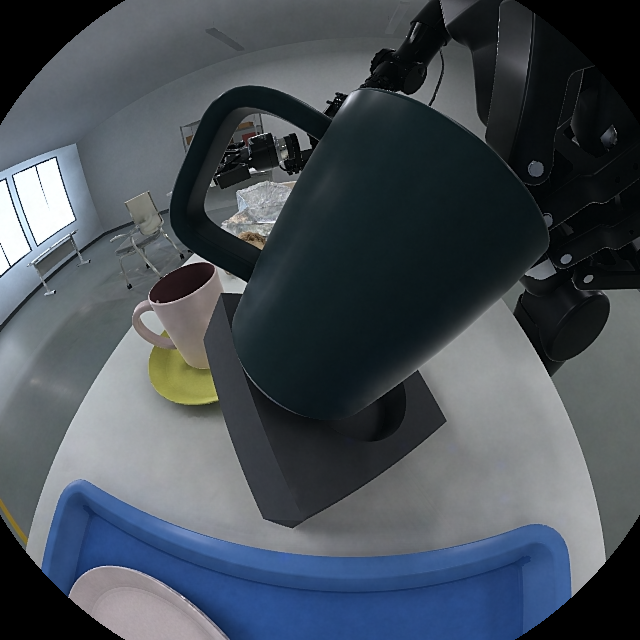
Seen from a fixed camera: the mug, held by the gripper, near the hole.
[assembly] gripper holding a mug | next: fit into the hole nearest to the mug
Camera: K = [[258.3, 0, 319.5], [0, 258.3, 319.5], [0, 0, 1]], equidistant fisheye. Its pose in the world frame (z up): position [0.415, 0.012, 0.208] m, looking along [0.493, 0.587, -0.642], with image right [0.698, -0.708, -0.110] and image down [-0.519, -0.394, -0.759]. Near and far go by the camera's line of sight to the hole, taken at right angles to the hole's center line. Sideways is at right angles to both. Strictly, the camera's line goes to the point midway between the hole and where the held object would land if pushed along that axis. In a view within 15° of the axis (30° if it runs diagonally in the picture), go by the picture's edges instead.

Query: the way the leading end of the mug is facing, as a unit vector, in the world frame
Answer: [-0.45, 0.41, -0.79]

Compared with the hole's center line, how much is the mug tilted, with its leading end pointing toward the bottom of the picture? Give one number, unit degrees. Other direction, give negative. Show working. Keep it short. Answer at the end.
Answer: Leading end at (304, 352)
50 mm back along its center line: (368, 273)
If it were straight, that would be at (371, 280)
The difference has a component of 8.2 px toward the top of the picture
At about 2.65 px/mm, that's 8.2 / 2.65 = 3.1 mm
Its tail end leans asin(3.1 / 50) = 4° that way, so its leading end points toward the bottom of the picture
Answer: 4

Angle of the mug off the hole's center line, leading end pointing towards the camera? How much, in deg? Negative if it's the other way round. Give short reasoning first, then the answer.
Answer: If it were straight, the mug would be seen about 45° from end-on
It's seen about 50° from end-on
Its tail end leans 50 - 45 = 5° further from the camera, so its leading end points nearer to the camera
Answer: 5

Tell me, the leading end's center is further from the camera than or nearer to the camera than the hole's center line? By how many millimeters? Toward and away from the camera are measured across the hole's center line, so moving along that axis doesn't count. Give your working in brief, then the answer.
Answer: Leading end at (304, 352), hole at (355, 372)
Gap along the axis ≈ 4.5 mm
Pushed straight in, it lands at (299, 357)
Its miss has a component of 31.8 px nearer to the camera
Scale that way ≈ 1.3 px/mm
Offset = 31.8 / 1.3 = 24.5 mm
Answer: 24.5 mm nearer

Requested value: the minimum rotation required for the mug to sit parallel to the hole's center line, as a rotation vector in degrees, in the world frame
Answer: [3, -3, -3]

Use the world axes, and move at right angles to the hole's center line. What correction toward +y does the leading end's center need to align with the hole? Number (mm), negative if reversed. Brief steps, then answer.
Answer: Move toward the bottom of the picture ≈ 25.1 mm, along [0.01, -0.85, -0.53]
Move further from the camera ≈ 24.5 mm, along [0.92, 0.21, -0.32]
y: 25.1 × -0.85 + 24.5 × 0.21 = -16.2 mm
Answer: -16.2

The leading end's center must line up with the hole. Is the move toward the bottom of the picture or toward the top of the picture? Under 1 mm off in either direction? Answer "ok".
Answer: down

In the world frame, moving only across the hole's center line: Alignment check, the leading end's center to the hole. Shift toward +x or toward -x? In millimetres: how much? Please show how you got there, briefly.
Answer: Move toward the bottom of the picture ≈ 25.1 mm, along [0.01, -0.85, -0.53]
Move further from the camera ≈ 24.5 mm, along [0.92, 0.21, -0.32]
x: 25.1 × 0.01 + 24.5 × 0.92 = 22.8 mm
Answer: 22.8 mm +x

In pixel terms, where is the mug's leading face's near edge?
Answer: (254, 386)
